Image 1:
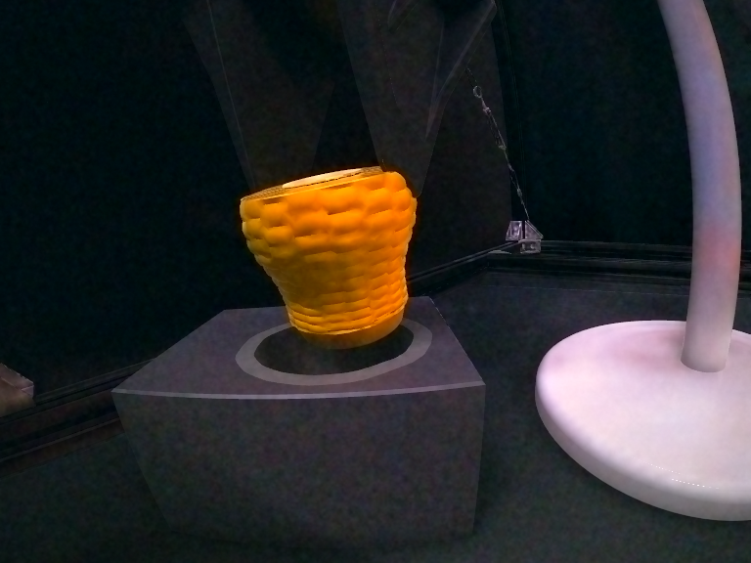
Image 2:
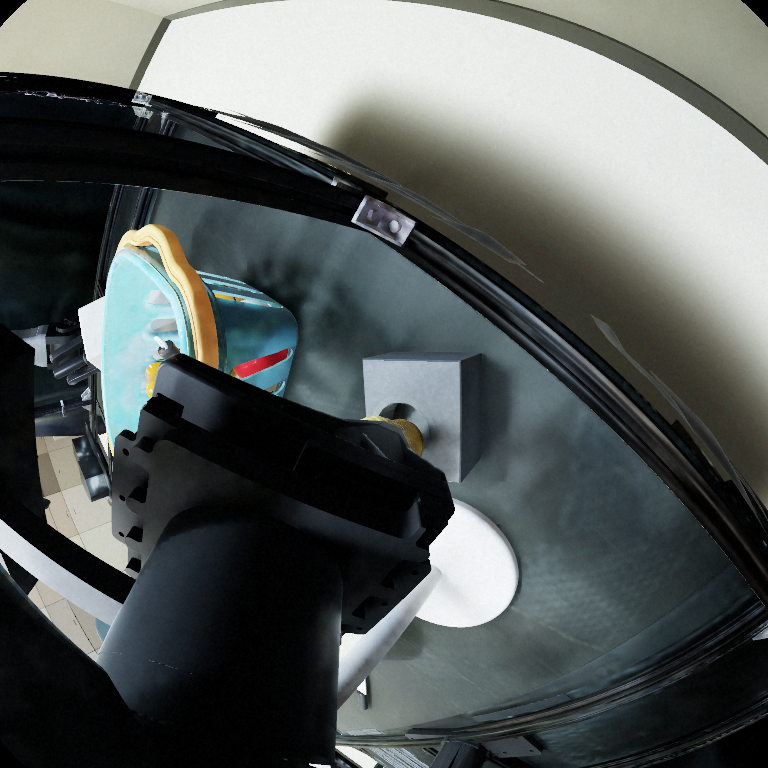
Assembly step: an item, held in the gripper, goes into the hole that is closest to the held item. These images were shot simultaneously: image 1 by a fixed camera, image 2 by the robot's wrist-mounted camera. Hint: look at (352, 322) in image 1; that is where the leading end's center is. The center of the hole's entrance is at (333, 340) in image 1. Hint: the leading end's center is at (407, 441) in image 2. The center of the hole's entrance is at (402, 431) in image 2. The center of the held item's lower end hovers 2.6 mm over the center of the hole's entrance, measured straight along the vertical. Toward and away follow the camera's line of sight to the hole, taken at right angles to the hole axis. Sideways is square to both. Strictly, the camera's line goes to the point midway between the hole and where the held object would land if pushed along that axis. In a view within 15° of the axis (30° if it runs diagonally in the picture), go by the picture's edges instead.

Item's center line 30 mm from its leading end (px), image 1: (327, 202)
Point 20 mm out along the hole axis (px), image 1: (324, 256)
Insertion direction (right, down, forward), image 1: [0.07, 0.98, 0.19]
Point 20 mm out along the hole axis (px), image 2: (385, 442)
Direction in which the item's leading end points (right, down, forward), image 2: [0.67, -0.08, 0.74]
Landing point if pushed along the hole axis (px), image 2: (409, 439)
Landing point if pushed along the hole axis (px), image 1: (353, 332)

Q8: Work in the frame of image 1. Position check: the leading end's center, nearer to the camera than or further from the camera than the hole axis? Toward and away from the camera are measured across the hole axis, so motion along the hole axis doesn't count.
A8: Further

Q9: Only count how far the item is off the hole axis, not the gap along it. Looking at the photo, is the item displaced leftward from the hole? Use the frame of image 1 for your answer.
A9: No

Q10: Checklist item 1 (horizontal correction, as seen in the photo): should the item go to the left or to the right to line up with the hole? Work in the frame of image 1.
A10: Left

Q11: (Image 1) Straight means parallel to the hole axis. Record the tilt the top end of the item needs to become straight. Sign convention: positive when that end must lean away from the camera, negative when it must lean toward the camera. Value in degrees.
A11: 10.1°

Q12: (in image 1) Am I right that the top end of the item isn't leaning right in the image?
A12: Yes

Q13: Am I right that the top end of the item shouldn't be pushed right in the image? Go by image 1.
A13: No
